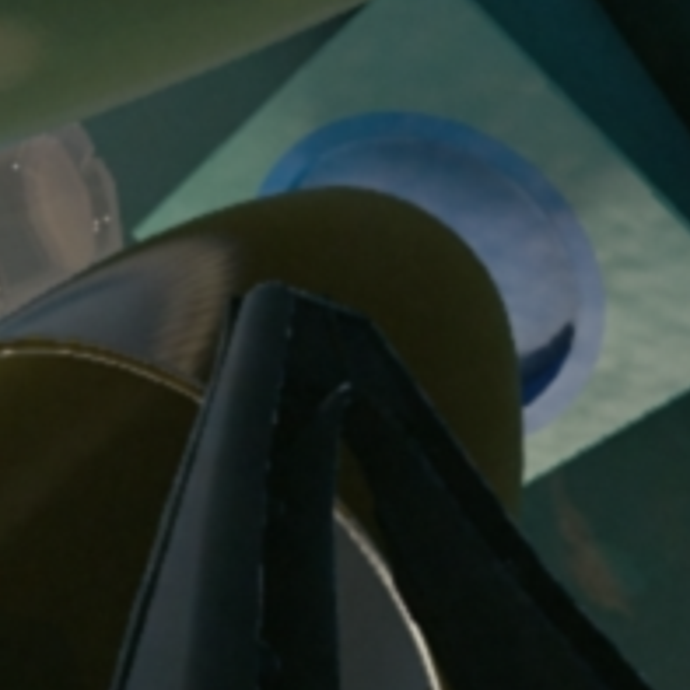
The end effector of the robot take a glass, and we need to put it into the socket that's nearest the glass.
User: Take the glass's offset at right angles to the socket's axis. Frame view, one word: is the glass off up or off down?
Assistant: up

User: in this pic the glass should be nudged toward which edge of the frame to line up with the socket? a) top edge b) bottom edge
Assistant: b
